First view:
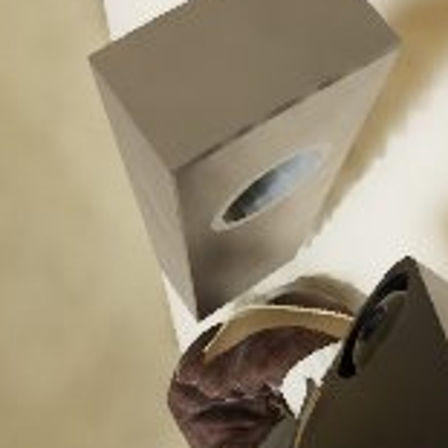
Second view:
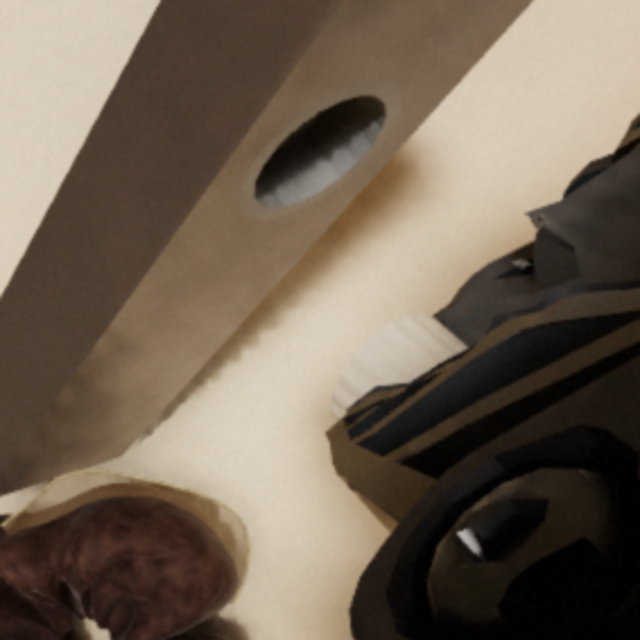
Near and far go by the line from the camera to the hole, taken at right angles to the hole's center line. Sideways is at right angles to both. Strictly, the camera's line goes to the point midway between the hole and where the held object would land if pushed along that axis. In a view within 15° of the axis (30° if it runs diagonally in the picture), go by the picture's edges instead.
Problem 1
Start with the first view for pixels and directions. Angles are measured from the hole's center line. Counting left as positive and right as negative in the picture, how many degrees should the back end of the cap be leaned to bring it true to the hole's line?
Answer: -5°

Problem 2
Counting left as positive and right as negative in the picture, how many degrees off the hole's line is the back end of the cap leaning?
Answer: 5°

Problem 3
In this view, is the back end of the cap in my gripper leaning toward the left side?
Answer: Yes

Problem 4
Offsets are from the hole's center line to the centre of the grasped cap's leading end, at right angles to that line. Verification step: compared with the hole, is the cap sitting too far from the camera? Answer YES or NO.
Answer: YES

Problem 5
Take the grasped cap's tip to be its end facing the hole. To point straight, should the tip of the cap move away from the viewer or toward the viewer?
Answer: toward

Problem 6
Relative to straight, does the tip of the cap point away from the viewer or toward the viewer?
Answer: away

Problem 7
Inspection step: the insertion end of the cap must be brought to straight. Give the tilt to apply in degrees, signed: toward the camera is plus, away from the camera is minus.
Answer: 26°

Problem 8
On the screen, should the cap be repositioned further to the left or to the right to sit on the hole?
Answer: It should be repositioned further to the right.

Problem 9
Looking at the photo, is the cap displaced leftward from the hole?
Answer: Yes

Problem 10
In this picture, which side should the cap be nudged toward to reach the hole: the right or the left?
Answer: It should be nudged toward the right.
